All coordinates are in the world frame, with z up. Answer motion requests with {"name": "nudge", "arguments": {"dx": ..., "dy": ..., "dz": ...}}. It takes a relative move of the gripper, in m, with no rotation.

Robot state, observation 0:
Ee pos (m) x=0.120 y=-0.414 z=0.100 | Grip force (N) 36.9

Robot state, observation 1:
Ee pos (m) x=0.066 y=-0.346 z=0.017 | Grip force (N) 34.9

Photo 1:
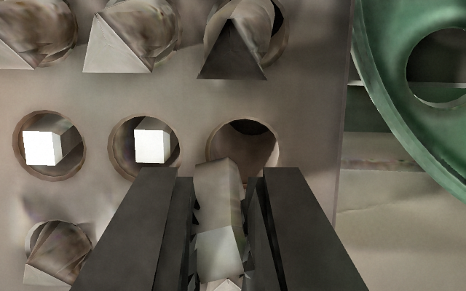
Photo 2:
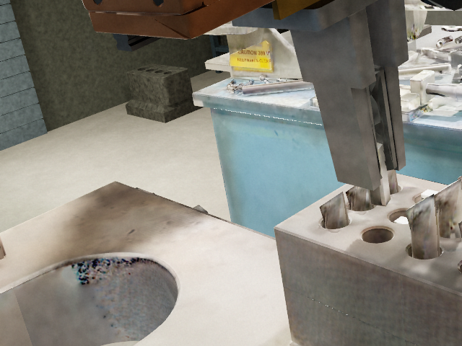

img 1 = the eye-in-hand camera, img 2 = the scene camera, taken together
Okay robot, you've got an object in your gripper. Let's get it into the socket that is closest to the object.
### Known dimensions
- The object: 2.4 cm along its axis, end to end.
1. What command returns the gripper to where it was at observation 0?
{"name": "nudge", "arguments": {"dx": 0.054, "dy": -0.068, "dz": 0.083}}

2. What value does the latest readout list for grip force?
34.9 N
